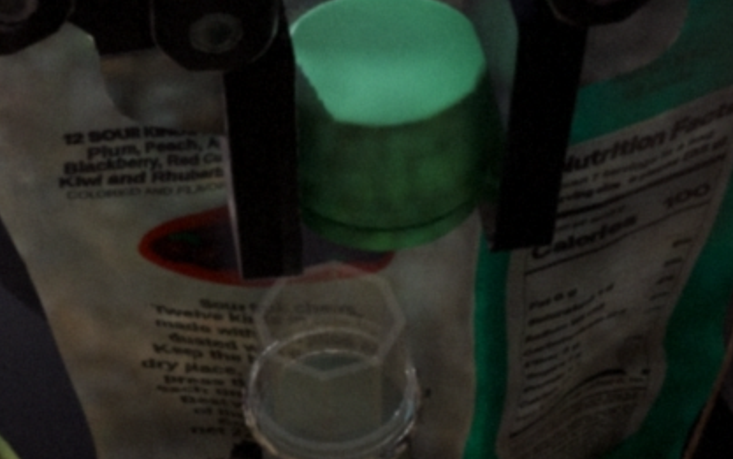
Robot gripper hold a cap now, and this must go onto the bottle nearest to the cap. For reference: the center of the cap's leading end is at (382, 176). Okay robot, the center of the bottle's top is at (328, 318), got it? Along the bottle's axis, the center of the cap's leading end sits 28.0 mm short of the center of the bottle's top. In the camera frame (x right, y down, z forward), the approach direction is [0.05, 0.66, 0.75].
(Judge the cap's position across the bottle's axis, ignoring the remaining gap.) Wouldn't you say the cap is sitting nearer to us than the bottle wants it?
Yes
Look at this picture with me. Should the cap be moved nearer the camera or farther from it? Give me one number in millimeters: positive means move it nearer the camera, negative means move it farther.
-1 mm
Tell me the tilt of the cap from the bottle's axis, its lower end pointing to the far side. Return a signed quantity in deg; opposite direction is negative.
-1
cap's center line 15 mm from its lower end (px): (381, 82)
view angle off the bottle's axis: 39 degrees
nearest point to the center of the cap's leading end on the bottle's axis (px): (320, 174)
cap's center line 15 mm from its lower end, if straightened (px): (381, 83)
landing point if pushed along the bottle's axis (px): (384, 320)
